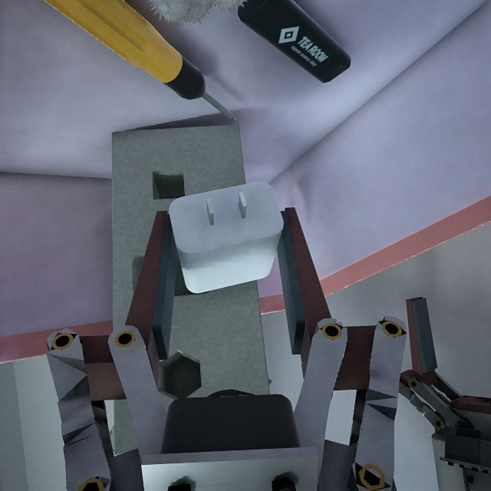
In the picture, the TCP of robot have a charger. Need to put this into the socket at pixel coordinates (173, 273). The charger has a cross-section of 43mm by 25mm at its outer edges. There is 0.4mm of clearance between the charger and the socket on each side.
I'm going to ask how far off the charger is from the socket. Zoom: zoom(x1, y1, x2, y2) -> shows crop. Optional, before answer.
zoom(130, 120, 420, 410)
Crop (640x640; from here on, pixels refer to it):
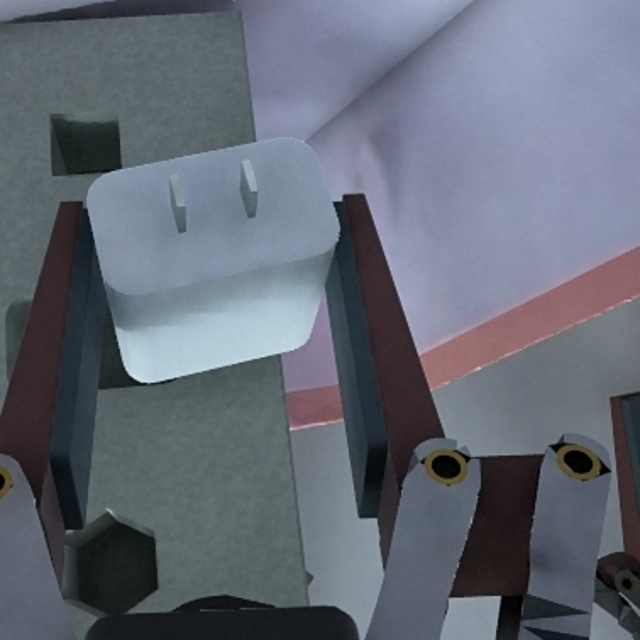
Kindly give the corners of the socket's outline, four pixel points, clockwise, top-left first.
(4, 296), (180, 282), (188, 381), (6, 398)
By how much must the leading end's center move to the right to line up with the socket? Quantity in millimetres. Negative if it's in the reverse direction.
-27.6
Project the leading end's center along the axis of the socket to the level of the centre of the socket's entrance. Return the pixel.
(210, 342)
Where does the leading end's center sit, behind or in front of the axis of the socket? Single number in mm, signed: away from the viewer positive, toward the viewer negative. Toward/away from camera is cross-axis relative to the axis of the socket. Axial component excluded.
-6.1
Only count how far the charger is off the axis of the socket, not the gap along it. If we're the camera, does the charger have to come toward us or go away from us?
away from us
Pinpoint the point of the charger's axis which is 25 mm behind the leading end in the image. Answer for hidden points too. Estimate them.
(212, 270)
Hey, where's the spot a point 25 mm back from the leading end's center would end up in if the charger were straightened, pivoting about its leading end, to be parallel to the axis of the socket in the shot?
(213, 281)
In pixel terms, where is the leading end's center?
(211, 316)
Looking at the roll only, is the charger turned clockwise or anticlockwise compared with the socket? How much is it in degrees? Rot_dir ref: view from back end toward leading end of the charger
9° anticlockwise
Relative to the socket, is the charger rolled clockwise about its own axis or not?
no
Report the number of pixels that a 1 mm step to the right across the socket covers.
4.1
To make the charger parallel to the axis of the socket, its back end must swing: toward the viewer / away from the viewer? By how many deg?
5° toward
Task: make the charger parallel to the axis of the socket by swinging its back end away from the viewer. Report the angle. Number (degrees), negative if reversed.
-5
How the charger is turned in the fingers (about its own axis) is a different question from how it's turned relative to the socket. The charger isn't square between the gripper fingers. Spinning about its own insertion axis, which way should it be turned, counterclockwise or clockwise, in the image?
clockwise
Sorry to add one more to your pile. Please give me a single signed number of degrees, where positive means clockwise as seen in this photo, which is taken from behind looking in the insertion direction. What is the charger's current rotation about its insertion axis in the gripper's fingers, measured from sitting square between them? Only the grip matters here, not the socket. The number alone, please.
-12
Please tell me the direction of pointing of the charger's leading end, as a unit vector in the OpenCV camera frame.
[-0.05, 0.41, 0.91]
